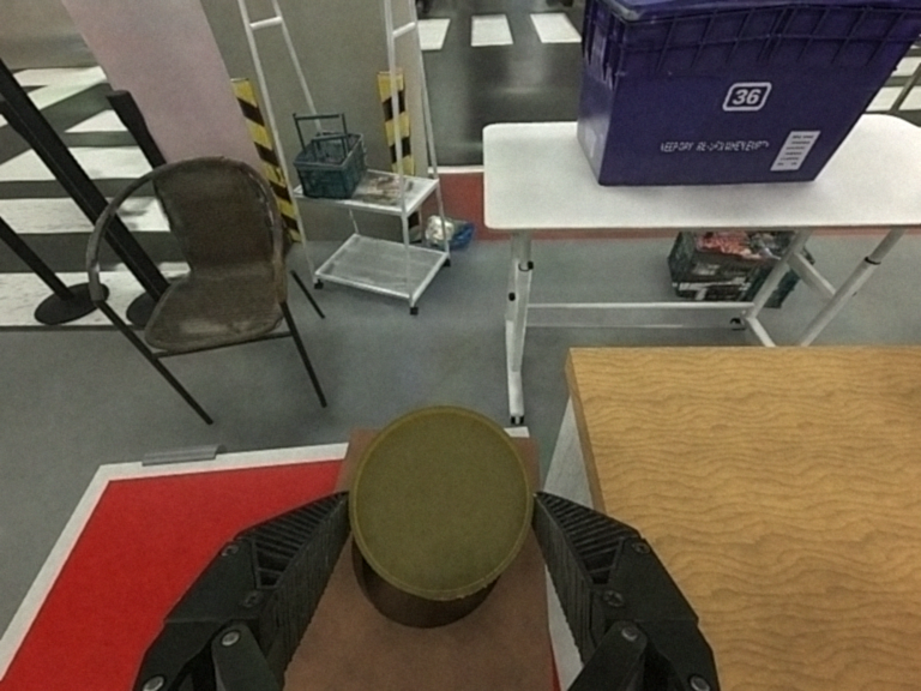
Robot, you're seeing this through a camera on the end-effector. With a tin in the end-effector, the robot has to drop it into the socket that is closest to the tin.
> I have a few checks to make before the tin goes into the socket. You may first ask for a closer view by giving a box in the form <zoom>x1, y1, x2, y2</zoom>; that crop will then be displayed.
<zoom>310, 341, 660, 691</zoom>
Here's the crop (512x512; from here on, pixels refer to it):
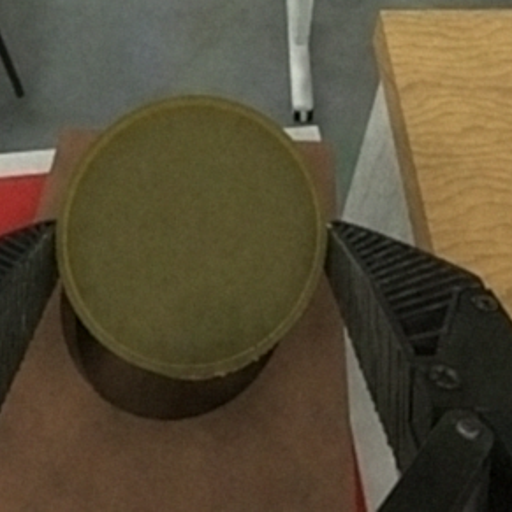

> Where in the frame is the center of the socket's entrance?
(174, 283)

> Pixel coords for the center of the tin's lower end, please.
(197, 247)

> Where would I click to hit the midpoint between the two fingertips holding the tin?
(196, 209)

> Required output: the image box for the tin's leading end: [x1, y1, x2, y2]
[84, 141, 309, 378]

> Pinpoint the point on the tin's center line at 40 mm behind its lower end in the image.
(191, 217)

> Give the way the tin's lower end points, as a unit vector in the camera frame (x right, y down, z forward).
[0.00, 0.55, 0.83]

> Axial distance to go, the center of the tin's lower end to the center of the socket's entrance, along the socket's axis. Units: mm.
7.6 mm

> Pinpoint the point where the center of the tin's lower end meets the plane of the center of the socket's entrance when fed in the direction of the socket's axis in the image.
(198, 256)

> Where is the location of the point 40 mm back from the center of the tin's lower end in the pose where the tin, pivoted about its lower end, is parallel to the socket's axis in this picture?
(188, 193)

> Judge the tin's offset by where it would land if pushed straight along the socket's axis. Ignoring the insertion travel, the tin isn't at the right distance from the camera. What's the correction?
Bring it closer to the camera.

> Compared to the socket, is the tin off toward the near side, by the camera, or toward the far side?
Toward the far side, 6.6 mm.

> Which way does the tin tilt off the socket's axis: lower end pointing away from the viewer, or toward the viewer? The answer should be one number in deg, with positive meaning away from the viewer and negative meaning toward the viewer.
9.6
